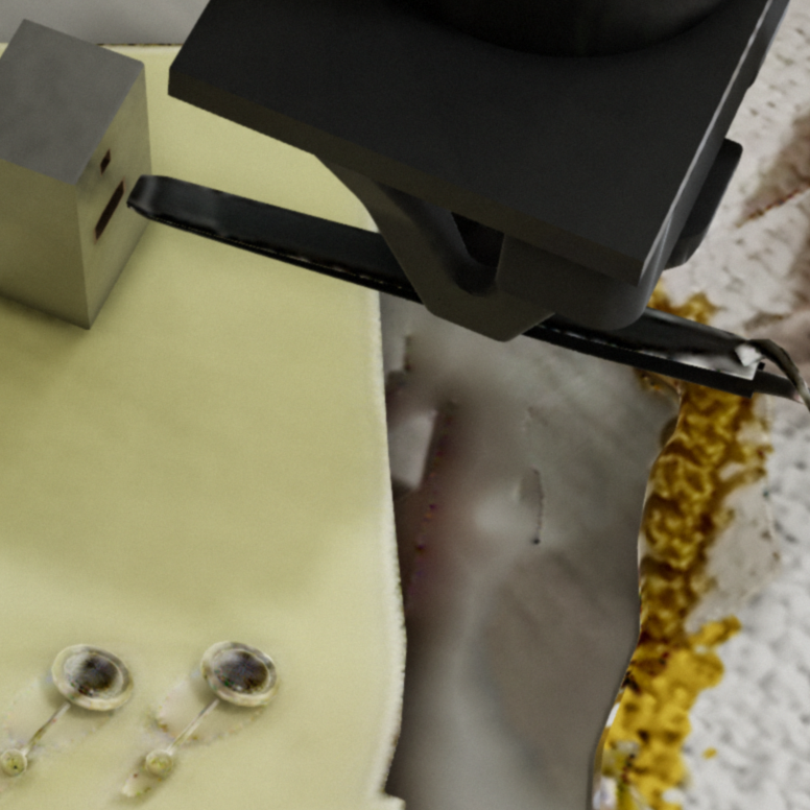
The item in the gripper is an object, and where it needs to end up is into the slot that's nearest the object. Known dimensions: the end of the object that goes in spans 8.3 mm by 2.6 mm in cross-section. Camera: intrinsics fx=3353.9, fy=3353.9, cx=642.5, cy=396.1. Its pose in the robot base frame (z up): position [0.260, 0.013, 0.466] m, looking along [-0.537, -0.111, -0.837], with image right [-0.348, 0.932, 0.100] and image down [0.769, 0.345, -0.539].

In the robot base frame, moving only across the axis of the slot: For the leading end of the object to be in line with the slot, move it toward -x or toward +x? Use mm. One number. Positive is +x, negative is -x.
3.0
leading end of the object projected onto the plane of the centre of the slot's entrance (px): (116, 184)

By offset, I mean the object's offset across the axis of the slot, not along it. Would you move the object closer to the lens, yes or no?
No

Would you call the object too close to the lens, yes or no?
Yes

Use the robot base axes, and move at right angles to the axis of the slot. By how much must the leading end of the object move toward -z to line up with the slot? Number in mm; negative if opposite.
3.4

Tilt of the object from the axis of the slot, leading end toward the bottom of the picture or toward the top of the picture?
down

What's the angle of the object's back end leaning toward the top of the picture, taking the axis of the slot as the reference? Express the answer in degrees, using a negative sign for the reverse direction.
4
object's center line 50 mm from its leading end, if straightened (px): (418, 295)
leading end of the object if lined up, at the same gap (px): (127, 216)

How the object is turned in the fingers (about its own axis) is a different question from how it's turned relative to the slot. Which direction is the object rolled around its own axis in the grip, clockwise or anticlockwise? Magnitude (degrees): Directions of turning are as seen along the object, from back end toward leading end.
anticlockwise, 3°
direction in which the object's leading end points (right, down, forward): [-0.94, -0.28, 0.21]

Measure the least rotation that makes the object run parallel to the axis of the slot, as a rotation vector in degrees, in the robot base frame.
[-7, 0, 0]

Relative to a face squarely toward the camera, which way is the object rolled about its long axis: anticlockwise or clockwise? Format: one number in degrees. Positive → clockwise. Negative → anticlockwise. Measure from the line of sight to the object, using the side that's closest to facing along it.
31
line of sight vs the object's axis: 69°

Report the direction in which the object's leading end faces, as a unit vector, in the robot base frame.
[0.00, -0.99, -0.12]

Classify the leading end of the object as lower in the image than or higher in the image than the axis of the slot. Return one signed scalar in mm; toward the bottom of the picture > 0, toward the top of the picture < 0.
-4.4

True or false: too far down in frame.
False

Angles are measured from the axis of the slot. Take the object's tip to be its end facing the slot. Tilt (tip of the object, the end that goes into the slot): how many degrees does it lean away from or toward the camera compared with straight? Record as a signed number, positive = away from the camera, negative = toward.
6°

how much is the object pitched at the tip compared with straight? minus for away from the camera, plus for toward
-6°
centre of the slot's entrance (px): (109, 210)

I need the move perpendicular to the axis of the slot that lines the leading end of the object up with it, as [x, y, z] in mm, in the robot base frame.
[3.0, 0.0, -3.4]
